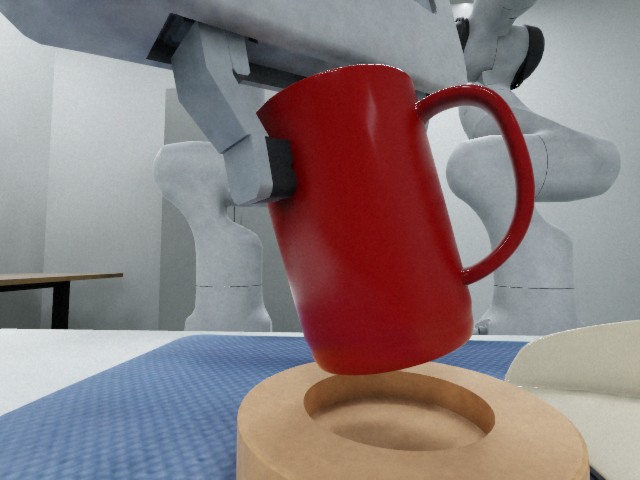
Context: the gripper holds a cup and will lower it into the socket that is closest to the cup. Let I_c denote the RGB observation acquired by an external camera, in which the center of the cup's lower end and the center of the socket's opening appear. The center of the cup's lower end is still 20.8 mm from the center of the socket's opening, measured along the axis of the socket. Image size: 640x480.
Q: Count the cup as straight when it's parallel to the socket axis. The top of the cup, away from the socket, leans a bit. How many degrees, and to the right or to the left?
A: 15° to the left

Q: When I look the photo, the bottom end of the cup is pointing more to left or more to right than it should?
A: right

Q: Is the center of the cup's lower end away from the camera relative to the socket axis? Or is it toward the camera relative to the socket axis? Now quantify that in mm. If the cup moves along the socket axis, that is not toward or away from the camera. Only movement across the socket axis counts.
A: away, 1.1 mm

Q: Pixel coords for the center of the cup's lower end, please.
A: (392, 343)

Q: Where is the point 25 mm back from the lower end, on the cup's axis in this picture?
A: (375, 282)

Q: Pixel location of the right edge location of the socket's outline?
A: (491, 407)

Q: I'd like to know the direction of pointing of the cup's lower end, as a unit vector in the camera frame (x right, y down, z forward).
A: [0.26, 0.96, -0.08]

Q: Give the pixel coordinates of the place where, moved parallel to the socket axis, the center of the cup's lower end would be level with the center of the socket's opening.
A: (392, 398)

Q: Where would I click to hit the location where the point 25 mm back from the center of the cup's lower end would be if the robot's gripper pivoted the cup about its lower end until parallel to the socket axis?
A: (391, 280)
